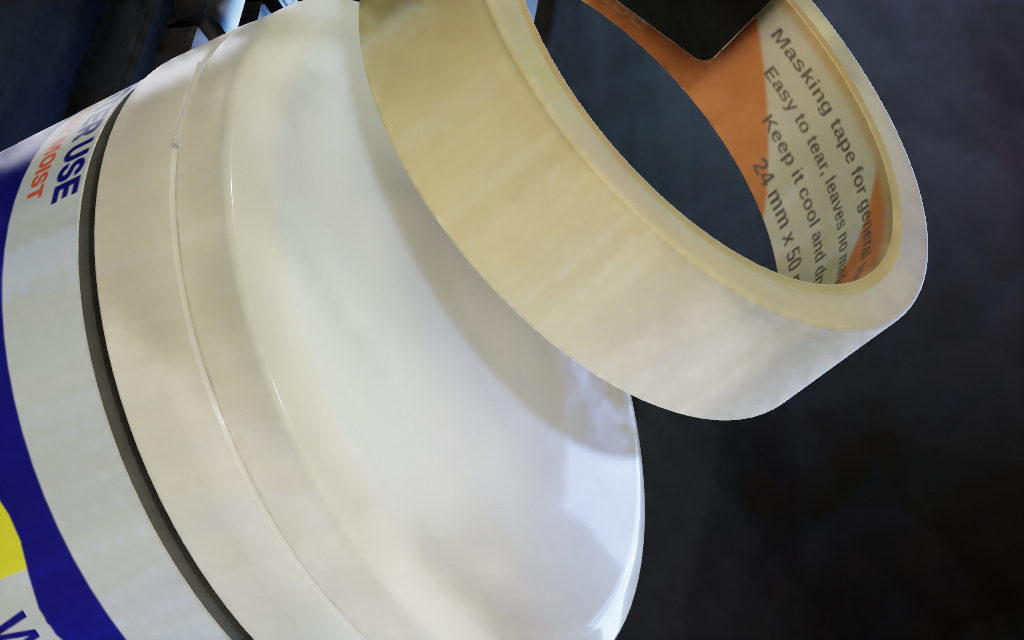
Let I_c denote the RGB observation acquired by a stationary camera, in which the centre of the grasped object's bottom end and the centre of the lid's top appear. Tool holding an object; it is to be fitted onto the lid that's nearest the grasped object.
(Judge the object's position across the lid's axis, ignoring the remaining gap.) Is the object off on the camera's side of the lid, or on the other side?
the other side

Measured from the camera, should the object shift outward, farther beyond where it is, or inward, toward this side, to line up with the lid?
Inward

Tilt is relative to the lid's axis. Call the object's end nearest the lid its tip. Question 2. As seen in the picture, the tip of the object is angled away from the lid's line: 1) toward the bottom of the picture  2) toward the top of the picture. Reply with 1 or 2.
1

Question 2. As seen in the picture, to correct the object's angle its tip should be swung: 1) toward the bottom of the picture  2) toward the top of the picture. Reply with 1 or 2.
2

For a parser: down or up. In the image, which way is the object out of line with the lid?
up

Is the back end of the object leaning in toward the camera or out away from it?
toward

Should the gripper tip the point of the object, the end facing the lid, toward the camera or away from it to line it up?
Toward the camera
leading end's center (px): (597, 163)
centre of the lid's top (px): (482, 313)
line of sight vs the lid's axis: 63°
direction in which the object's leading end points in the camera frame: [-0.64, 0.54, 0.55]
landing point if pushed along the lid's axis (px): (516, 198)
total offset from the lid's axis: 30 mm
